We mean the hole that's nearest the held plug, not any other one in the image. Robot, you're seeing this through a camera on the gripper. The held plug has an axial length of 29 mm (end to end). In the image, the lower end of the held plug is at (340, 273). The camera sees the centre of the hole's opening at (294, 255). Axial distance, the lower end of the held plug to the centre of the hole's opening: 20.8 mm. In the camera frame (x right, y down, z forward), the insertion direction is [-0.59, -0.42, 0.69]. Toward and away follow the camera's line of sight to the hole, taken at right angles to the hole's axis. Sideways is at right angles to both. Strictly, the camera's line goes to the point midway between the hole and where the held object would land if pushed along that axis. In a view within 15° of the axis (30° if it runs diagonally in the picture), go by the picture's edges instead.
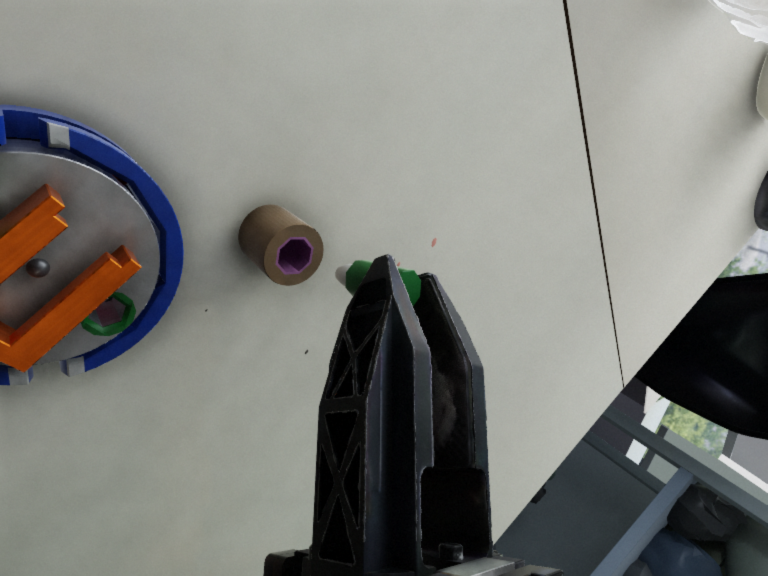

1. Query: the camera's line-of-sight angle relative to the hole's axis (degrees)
36°

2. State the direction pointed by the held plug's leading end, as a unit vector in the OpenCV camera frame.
[-0.69, -0.18, 0.70]

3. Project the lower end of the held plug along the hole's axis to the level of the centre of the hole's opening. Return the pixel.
(308, 249)

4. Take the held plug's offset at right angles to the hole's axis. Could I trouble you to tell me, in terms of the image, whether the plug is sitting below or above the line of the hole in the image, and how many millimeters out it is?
Above, 4.6 mm

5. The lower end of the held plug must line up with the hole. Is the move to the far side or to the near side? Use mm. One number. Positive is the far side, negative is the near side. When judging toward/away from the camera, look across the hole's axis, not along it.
-2.8

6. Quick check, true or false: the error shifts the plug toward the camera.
False

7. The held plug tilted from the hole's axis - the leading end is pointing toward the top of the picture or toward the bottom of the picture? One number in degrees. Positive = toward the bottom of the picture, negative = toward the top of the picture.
14
